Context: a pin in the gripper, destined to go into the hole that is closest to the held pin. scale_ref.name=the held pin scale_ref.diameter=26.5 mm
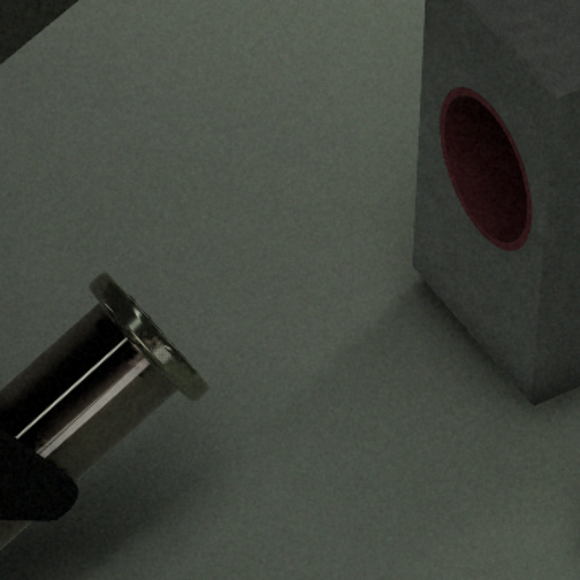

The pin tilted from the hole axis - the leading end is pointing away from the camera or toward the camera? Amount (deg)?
20° toward
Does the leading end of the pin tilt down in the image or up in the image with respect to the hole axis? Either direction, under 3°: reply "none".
up
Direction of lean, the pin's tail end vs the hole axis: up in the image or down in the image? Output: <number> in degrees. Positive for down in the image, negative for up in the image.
21
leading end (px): (158, 328)
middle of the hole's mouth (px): (485, 169)
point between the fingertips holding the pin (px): (42, 477)
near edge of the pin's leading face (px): (164, 337)
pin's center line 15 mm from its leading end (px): (90, 389)
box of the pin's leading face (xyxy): [105, 268, 212, 388]
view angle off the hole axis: 65°
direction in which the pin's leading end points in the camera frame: [0.74, -0.66, 0.11]
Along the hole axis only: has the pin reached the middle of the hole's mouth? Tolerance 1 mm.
no
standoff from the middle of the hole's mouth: 66.3 mm
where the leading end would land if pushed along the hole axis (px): (497, 198)
